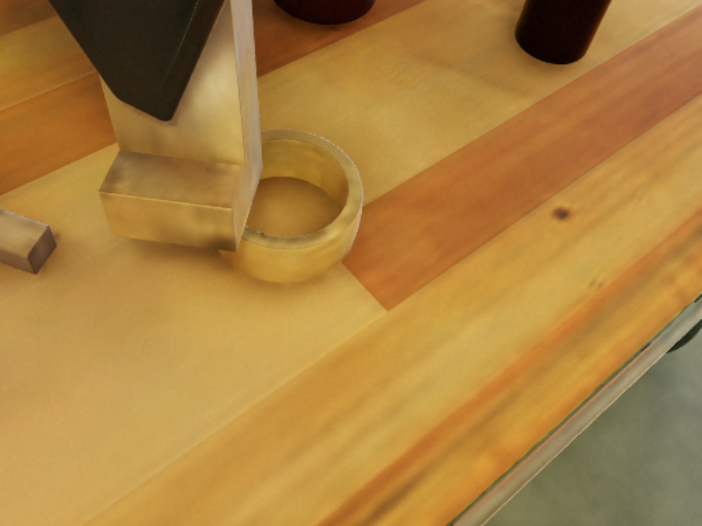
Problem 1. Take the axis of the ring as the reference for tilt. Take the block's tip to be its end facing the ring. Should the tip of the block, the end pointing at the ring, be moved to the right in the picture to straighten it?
No
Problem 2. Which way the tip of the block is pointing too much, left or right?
It points too much to the right.
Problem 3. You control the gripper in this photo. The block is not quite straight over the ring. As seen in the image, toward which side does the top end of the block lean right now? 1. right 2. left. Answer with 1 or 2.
2
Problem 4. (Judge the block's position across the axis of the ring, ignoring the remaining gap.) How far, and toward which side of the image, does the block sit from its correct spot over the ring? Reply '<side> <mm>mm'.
left 23.6mm
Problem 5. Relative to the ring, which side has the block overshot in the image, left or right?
Left
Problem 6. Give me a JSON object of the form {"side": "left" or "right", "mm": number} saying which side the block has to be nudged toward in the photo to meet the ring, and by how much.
{"side": "right", "mm": 23.6}
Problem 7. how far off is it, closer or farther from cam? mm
closer, 7.7 mm
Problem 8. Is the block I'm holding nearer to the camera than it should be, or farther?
It's nearer than it should be.
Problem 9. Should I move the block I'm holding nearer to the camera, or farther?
I should move it farther.
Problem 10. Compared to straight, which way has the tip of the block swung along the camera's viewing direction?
Toward the camera
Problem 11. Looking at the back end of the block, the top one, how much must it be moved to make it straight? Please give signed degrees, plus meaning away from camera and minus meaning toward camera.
-6°
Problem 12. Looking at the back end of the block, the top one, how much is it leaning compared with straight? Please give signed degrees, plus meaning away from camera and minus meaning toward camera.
+6°
